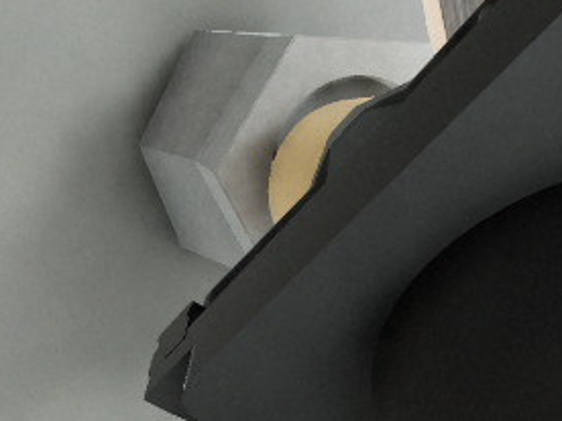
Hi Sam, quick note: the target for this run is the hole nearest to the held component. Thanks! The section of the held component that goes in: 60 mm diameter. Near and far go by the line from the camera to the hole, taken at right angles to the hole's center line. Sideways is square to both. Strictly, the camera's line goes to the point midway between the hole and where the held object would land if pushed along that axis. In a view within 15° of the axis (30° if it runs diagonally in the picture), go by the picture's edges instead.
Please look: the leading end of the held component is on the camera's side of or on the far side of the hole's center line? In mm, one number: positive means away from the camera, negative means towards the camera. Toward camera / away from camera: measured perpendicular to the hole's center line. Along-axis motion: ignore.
-5
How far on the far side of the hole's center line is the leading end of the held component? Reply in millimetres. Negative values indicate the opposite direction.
-5
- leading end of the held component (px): [348, 184]
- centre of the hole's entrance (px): [359, 169]
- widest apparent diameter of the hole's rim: 189 px
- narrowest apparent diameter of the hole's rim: 166 px
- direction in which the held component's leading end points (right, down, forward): [-0.38, -0.10, 0.92]
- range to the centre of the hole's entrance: 24.8 cm
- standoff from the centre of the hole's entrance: 6 mm
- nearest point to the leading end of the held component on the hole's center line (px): [367, 172]
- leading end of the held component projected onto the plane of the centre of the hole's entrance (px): [341, 181]
